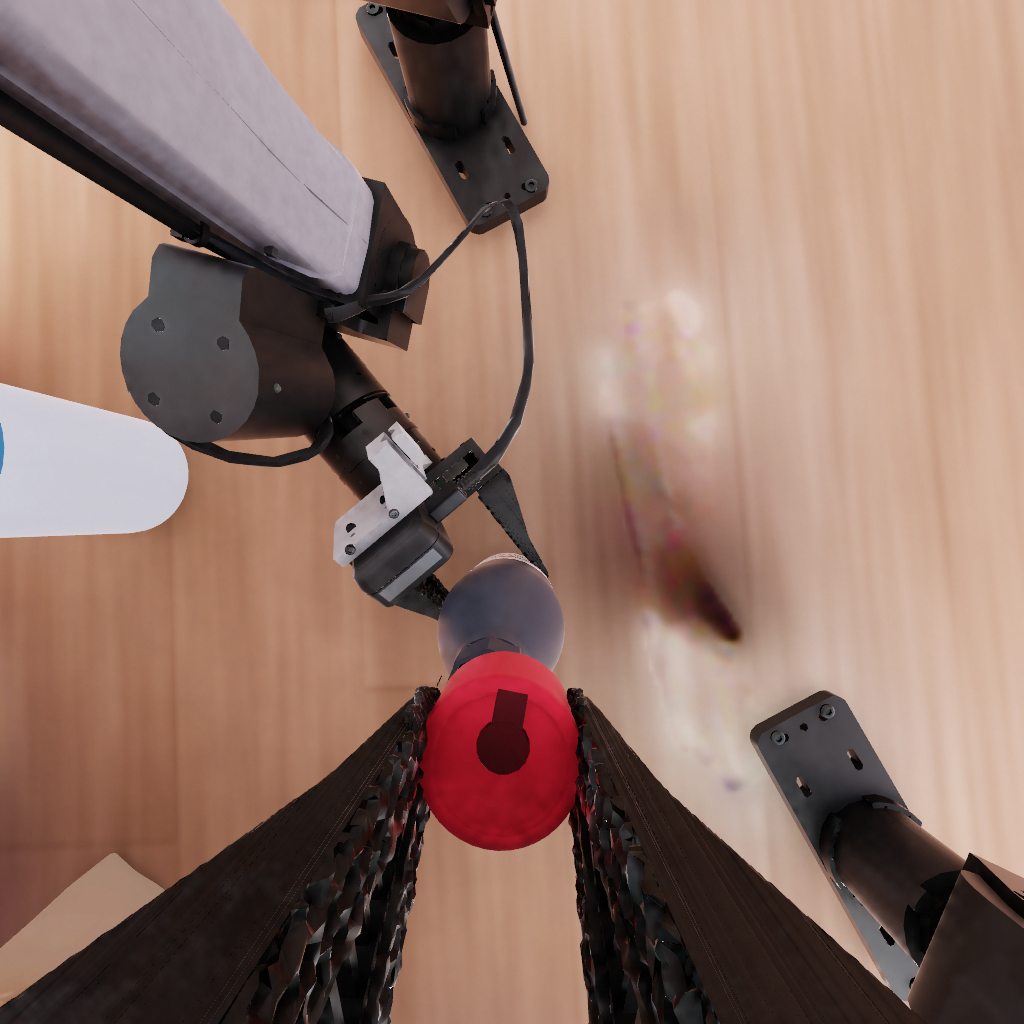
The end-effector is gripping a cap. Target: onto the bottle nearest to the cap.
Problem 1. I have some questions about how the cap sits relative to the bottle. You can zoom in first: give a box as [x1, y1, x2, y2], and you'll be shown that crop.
[360, 560, 670, 870]
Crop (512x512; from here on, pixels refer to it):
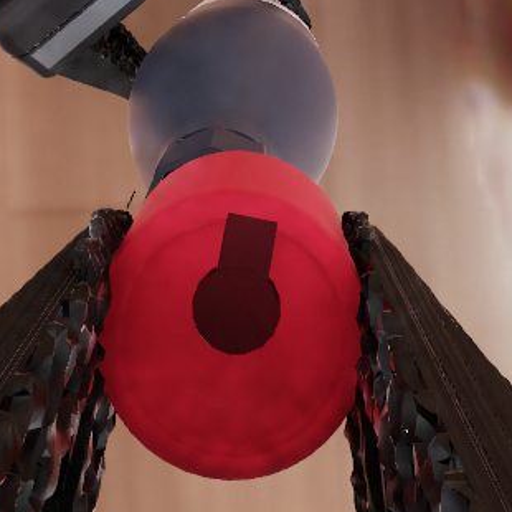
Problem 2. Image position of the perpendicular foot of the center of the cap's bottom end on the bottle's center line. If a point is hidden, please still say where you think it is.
(195, 292)
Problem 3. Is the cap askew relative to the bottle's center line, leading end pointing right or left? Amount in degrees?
0.1° left
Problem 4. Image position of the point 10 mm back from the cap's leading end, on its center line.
(234, 298)
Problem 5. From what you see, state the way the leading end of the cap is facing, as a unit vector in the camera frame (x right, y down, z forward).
[0.02, 0.08, 1.00]
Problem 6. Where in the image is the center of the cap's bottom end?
(237, 264)
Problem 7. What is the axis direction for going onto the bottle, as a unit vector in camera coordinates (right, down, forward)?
[0.03, 0.04, 1.00]
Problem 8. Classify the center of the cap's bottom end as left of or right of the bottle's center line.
right
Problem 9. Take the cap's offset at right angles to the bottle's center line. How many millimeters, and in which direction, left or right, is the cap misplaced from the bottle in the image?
5 mm, right
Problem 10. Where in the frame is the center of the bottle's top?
(210, 222)
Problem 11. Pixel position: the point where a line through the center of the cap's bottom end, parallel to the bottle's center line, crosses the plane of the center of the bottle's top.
(244, 200)
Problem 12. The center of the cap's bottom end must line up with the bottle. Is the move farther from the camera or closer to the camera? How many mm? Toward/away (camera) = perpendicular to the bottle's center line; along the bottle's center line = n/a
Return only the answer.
5 mm farther
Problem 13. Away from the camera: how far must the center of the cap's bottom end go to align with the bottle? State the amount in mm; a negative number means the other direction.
5
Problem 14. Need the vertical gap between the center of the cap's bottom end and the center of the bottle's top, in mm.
24
